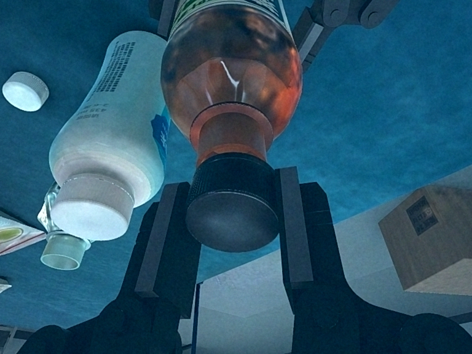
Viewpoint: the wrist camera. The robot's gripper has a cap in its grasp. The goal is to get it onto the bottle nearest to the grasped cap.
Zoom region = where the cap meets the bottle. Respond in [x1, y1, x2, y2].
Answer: [180, 110, 320, 250]
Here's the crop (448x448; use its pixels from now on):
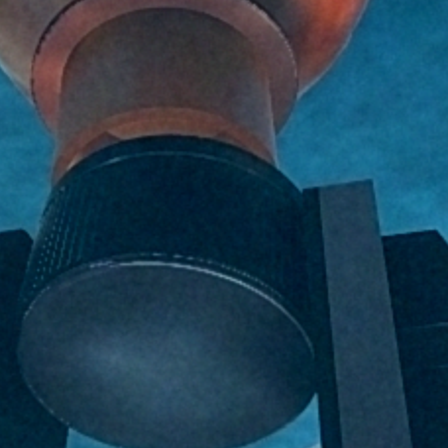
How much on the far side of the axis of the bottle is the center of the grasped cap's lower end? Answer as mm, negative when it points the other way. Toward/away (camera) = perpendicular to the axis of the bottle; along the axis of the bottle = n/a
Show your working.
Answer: Leading end at (178, 245), bottle at (165, 192)
Gap along the axis ≈ 5.8 mm
Pushed straight on, it lands at (178, 205)
Its miss has a component of 13.0 px away from the camera
Scale that way ≈ 6.08 px/mm
Offset = 13.0 / 6.08 = 2.1 mm
Answer: +2.1
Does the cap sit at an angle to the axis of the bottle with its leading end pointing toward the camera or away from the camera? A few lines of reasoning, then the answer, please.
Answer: If it were straight, the cap would be seen about 51° from end-on
It's seen about 43° from end-on
Its back end leans 51 - 43 = 8° toward the camera, so its leading end points away from the camera
Answer: away
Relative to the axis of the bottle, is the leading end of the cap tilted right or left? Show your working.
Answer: Leading end at (178, 245)
10 mm back along its center line: (171, 314)
If it were straight, that would be at (179, 322)
The difference has a component of 8.3 px left
At about 10.02 px/mm, that's 8.3 / 10.02 = 0.8 mm
Its back end leans asin(0.8 / 10) = 5° that way, so its leading end points right
Answer: right
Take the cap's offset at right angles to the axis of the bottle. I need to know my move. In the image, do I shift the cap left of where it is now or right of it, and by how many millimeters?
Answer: Left of it, 1.4 mm
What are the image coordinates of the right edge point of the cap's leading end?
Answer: (318, 252)
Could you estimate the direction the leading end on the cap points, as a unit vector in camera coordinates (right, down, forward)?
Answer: [0.07, -0.66, 0.75]
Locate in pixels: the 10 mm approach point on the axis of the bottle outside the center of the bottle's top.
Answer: (165, 263)
